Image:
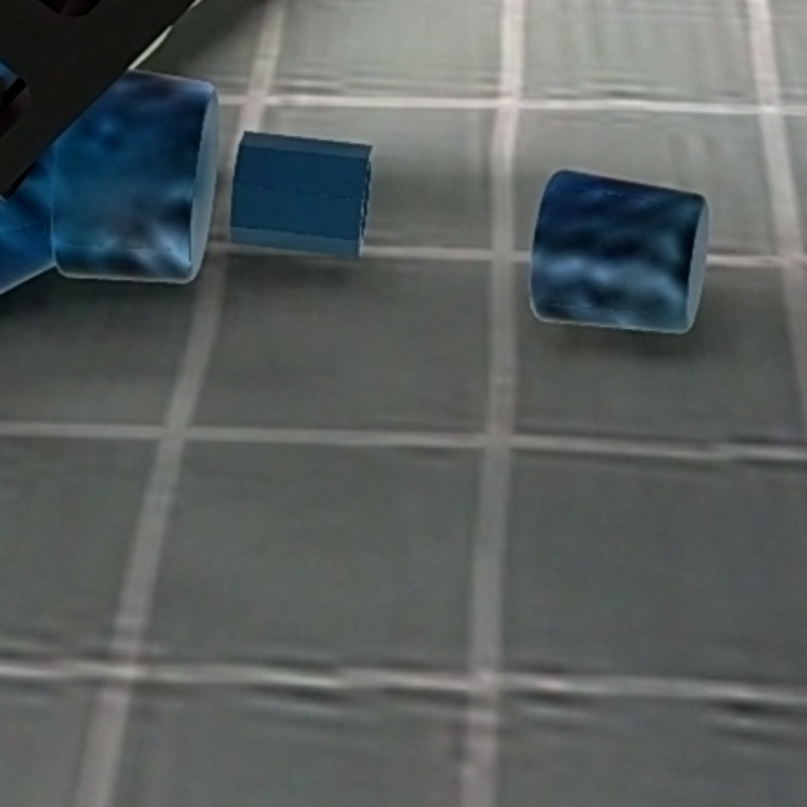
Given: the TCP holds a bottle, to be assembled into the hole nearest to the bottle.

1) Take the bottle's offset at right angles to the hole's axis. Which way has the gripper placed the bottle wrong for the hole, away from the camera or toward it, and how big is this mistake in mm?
Away from the camera, 8.6 mm.
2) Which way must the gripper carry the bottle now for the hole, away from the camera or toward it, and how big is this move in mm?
Toward the camera, 8.6 mm.
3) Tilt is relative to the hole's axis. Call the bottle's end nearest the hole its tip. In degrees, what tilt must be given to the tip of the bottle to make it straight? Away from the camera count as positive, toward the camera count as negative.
-10°
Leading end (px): [366, 201]
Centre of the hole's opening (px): [544, 243]
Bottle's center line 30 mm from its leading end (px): [137, 175]
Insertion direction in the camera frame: [0.96, 0.13, -0.24]
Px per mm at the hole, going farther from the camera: 1.4
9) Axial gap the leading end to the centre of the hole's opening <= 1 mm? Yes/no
No
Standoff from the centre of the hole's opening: 25.4 mm
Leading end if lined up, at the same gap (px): [348, 217]
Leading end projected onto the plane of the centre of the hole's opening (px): [558, 227]
